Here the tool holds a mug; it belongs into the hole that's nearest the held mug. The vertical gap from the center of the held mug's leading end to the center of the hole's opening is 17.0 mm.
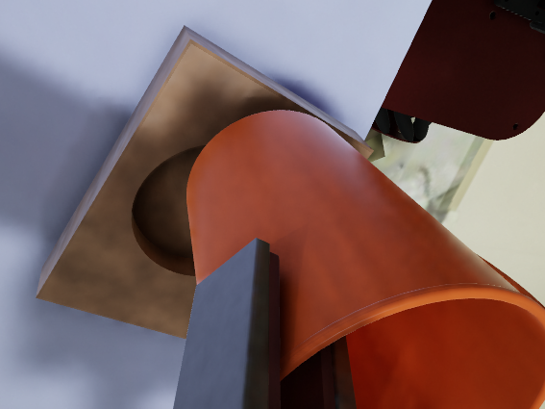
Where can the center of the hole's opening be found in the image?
(213, 215)
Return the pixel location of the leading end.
(270, 188)
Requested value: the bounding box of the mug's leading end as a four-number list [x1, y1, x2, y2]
[186, 109, 348, 255]
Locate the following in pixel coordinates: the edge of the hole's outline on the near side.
(185, 149)
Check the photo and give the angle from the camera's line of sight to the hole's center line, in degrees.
36
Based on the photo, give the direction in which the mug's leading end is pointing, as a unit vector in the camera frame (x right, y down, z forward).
[-0.26, -0.49, 0.83]
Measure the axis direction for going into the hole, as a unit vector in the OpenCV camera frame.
[-0.24, -0.50, 0.83]
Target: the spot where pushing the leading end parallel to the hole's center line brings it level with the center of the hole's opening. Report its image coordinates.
(260, 167)
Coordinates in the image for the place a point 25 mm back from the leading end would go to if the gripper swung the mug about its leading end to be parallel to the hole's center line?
(288, 224)
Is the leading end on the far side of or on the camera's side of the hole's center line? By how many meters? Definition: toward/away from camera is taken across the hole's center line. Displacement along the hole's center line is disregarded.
0.015 m to the camera's side
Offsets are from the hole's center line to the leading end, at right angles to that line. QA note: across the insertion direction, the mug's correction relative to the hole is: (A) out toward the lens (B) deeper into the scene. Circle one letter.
B
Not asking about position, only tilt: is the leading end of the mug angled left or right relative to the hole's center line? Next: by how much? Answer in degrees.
1 degree left
